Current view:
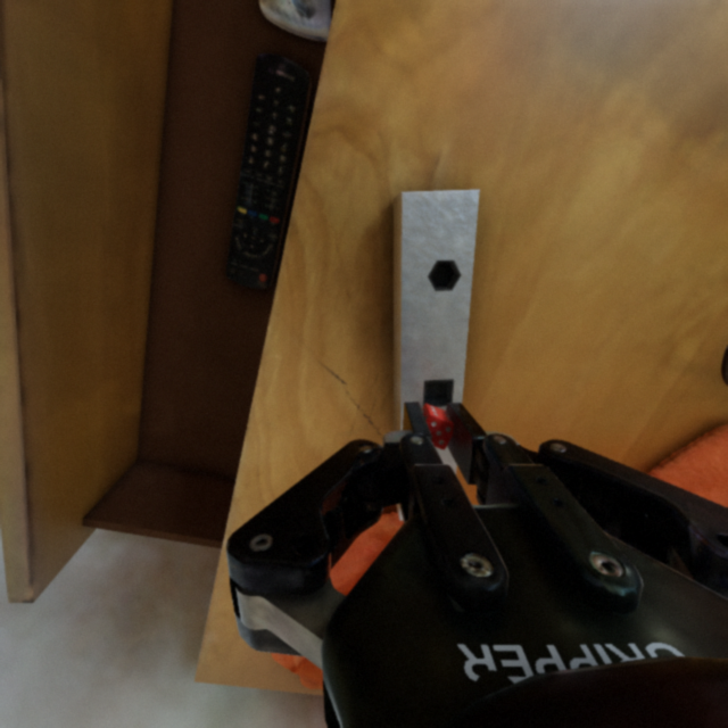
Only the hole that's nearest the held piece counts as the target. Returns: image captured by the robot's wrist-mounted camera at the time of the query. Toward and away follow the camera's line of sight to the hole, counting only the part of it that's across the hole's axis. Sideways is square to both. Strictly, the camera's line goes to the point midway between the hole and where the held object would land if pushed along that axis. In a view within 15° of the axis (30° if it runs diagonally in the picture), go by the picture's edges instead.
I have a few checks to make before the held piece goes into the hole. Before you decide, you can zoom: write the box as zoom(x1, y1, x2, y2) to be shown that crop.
zoom(380, 350, 500, 470)
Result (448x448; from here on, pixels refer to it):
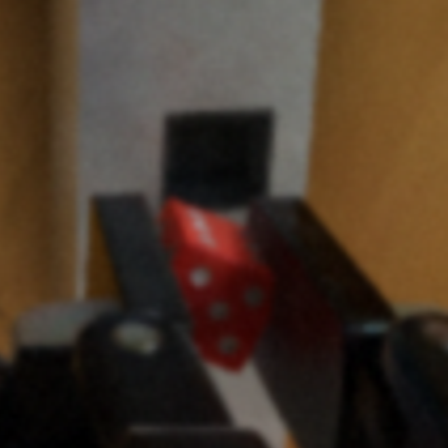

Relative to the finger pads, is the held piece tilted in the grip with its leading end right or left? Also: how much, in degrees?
1 deg right

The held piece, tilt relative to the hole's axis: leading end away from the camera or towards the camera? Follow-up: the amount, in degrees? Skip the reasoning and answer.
5 deg away

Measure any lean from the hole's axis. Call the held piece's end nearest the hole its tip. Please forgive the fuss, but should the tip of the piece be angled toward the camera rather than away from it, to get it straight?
Yes

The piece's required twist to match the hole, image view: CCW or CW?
CCW

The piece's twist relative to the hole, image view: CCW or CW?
CW

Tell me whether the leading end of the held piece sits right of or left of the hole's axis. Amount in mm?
9.5 mm left

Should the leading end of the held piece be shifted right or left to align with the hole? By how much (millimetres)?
9.5 mm right

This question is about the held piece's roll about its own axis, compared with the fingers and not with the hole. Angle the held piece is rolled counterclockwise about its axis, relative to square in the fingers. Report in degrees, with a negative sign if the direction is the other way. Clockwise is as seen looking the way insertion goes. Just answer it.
-22

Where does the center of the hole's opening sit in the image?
(217, 162)

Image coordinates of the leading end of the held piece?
(192, 259)

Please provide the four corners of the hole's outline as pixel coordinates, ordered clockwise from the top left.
(168, 118), (270, 112), (264, 204), (165, 210)

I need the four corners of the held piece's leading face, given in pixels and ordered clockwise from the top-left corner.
(168, 195), (263, 233), (216, 320), (123, 284)

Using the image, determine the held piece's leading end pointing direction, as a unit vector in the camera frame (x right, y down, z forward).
[0.00, -0.29, 0.96]

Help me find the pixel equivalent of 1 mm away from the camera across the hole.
5.9

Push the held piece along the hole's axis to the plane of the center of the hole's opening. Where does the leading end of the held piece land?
(160, 189)
